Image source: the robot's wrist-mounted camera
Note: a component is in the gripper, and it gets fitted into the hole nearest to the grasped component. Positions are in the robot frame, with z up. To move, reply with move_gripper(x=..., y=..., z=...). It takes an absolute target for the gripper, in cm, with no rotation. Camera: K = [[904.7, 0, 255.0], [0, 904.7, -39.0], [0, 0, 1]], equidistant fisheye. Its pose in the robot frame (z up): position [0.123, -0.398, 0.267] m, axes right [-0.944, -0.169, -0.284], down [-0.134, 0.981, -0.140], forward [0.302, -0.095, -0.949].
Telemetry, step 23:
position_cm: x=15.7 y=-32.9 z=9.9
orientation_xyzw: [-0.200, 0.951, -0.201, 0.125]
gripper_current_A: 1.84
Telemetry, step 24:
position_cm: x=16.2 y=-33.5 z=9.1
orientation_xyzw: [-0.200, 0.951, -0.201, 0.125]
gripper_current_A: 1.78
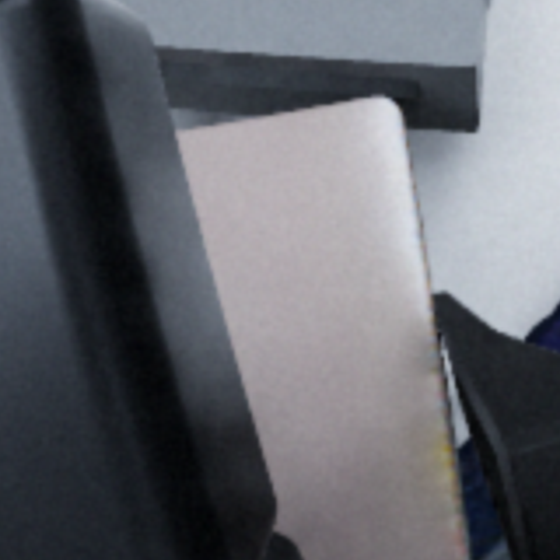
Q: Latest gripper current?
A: 1.78 A
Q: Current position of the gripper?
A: x=16.2 y=-33.5 z=9.1
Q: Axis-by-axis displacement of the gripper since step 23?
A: x=0.5 y=-0.6 z=-0.8
